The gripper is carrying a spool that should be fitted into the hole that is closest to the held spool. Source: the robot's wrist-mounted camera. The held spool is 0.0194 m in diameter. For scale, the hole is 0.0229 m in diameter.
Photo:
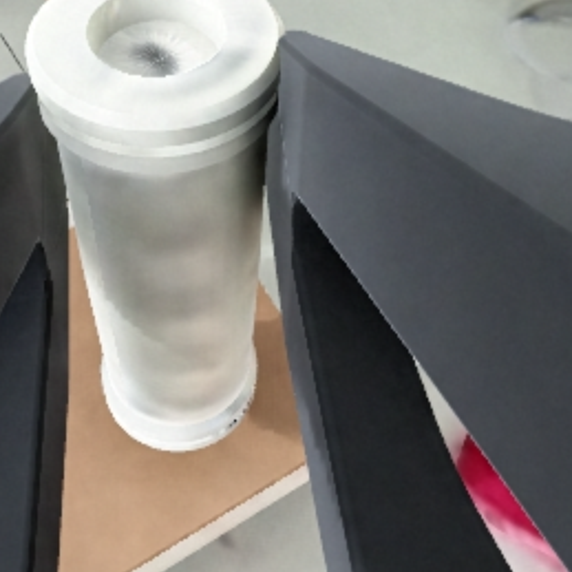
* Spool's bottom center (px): (180, 381)
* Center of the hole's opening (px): (179, 370)
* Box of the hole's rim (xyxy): [100, 297, 256, 449]
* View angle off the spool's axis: 26.9°
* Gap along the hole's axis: 13.0 mm
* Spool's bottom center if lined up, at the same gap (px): (179, 343)
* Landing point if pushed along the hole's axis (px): (180, 404)

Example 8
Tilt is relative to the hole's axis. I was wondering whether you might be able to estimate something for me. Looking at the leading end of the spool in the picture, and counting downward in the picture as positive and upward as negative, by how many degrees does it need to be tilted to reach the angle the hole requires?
-12.1°

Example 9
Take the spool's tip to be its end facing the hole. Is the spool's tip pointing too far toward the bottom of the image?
Yes

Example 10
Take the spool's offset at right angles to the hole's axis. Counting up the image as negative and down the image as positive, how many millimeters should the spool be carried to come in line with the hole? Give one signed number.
-5.1 mm

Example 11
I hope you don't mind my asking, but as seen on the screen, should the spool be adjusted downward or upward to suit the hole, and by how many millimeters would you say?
Upward, 5.1 mm

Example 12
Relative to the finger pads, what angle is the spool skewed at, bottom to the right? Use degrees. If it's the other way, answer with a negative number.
0.1

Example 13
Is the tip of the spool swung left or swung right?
It's swung right.

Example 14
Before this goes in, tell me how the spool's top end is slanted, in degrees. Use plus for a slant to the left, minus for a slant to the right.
+2.4°
